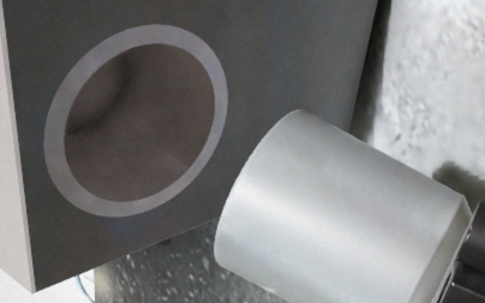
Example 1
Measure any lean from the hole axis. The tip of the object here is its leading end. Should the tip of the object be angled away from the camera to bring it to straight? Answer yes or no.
yes
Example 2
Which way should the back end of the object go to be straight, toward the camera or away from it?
Toward the camera, by 17°.
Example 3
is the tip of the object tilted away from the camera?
no
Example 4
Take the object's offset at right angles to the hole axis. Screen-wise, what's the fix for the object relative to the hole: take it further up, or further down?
Take it further down on the screen.
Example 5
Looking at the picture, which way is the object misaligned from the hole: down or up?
Up
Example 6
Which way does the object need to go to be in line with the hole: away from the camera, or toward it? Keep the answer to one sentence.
It needs to go toward the camera.
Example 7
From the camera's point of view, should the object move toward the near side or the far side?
Toward the near side.
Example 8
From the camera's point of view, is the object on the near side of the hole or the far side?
The far side.
